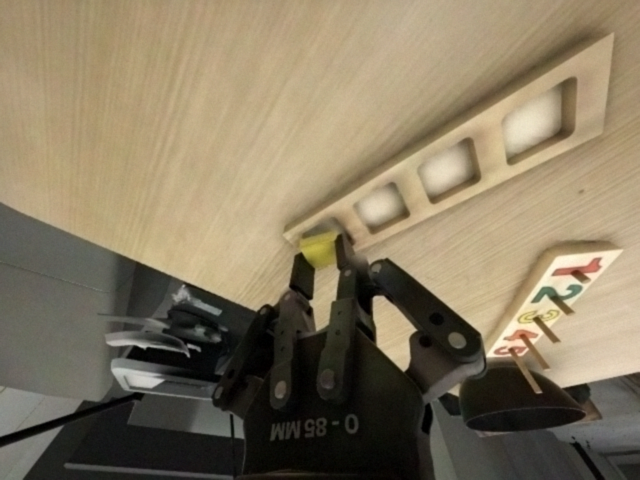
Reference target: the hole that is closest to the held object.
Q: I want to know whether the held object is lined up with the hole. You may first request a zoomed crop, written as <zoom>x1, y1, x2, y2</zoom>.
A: <zoom>280, 200, 380, 300</zoom>
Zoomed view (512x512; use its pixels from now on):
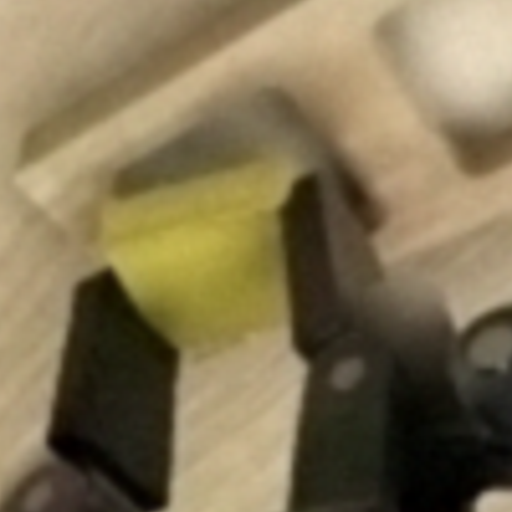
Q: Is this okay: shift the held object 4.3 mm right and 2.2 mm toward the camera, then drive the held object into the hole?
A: Not yet. Tilt the held object's rear end 4° left and 8° toward the camera, pivoting on its leading end. Twist it 17° counterclockwise, as seen from its rear end. Then make that move, and guide it straight in.
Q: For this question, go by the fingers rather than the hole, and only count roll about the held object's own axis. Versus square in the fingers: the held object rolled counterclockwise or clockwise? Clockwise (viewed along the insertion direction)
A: clockwise
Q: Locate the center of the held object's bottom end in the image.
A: (221, 235)
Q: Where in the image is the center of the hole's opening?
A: (246, 204)
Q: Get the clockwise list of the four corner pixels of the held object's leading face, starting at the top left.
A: (100, 201), (290, 149), (332, 266), (162, 309)
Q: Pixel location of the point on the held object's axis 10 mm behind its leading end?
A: (225, 280)
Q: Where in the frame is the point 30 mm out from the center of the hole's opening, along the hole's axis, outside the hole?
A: (249, 327)
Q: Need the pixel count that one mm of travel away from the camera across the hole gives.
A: 4.6
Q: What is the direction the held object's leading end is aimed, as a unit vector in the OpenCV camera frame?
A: [-0.05, -0.71, 0.71]
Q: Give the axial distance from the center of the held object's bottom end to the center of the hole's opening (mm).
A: 5.6 mm
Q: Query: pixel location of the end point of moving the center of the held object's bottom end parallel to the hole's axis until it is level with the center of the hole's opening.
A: (221, 214)
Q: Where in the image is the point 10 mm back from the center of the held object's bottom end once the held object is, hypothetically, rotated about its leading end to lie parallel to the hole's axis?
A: (221, 274)
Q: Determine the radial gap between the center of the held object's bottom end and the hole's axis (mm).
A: 4.9 mm
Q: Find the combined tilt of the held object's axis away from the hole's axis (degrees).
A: 9°
